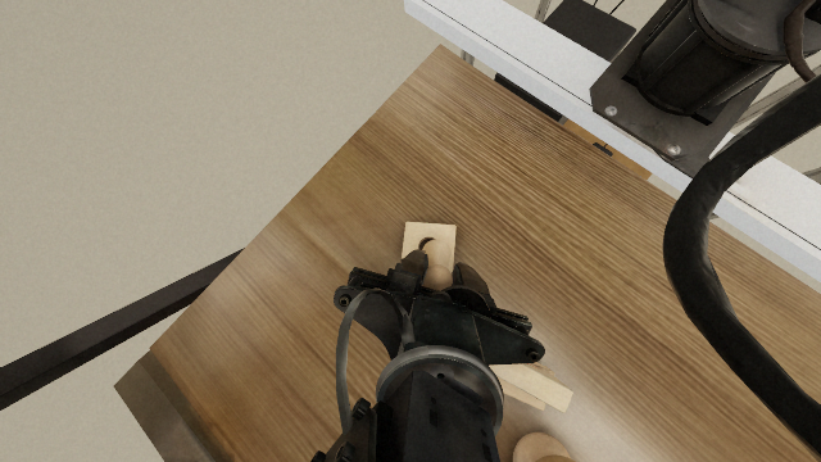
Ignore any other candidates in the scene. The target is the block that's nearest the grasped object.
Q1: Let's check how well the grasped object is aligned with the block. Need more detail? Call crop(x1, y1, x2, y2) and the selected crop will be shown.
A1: crop(370, 170, 510, 310)
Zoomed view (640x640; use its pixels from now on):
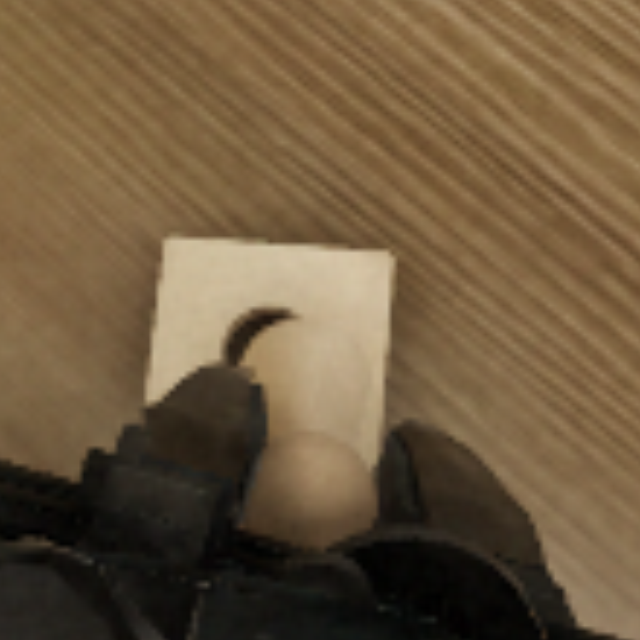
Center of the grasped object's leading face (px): (304, 380)
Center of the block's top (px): (267, 353)
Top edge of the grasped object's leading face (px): (303, 316)
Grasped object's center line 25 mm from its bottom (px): (305, 434)
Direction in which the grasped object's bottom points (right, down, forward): [0.09, -0.27, 0.96]
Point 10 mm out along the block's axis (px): (265, 345)
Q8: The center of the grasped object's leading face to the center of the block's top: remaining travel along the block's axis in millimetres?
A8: Unclear when looking along the axis: probably 7 to 31 mm. A look from the side would settle it.
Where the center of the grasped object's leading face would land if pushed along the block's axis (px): (305, 386)
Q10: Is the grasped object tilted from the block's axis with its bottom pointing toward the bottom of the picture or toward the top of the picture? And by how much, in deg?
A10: 27° up
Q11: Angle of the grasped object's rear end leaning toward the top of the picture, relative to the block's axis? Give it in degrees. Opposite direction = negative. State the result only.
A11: -27
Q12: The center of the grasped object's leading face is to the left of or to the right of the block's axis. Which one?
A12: Right
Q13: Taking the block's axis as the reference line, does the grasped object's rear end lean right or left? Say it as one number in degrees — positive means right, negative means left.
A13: 0
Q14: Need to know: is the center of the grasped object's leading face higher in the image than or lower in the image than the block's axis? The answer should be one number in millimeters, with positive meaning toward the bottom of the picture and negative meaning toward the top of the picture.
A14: 6.4
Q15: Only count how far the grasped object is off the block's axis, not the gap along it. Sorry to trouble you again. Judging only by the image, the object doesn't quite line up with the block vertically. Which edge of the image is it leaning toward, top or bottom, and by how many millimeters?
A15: Bottom, 6.4 mm
